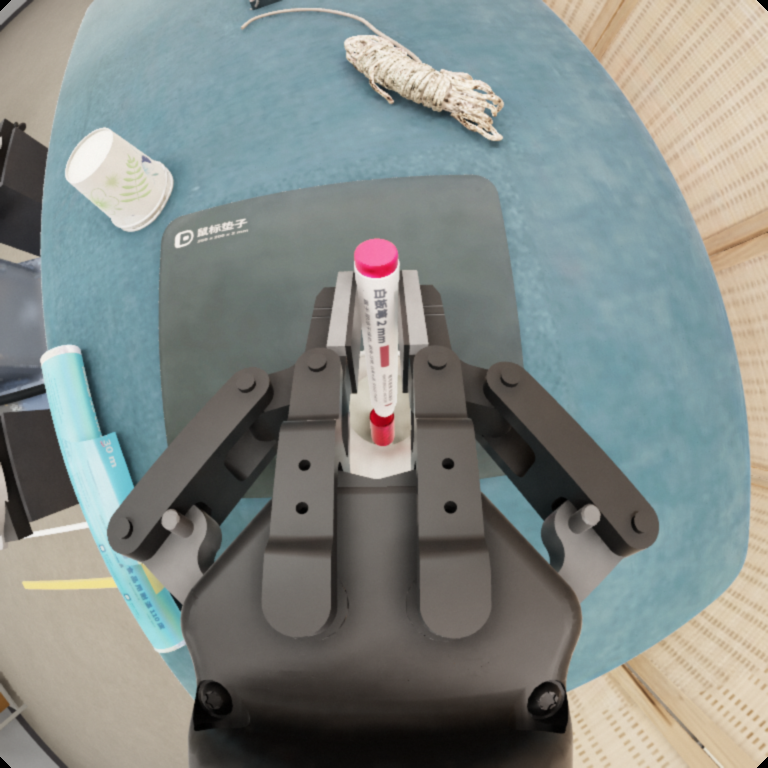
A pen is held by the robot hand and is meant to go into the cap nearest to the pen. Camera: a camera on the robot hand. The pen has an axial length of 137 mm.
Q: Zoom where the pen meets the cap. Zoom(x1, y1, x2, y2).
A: zoom(330, 370, 430, 470)
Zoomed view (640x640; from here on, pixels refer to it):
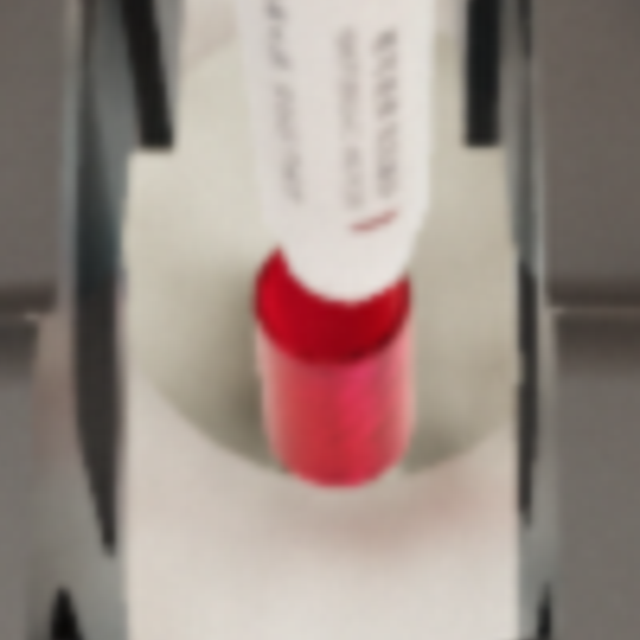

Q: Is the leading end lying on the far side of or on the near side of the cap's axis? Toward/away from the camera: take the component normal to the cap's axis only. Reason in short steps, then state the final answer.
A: Leading end at (350, 289), cap at (331, 294)
Gap along the axis ≈ 4.1 mm
Pushed straight in, it lands at (351, 308)
Its miss has a component of 14.8 px to the near side
Scale that way ≈ 9.01 px/mm
Offset = 14.8 / 9.01 = 1.6 mm
Answer: Near side

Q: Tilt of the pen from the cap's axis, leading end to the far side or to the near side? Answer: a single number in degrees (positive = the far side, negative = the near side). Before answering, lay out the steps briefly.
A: If it were straight, the pen would be seen about 28° from end-on
It's seen about 21° from end-on
Its tail end leans 28 - 21 = 7° to the near side, so its leading end points to the far side
Answer: 7
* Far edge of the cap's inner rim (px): (328, 234)
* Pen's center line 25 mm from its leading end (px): (345, 188)
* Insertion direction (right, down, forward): [0.02, 0.54, 0.84]
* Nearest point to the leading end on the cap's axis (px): (330, 275)
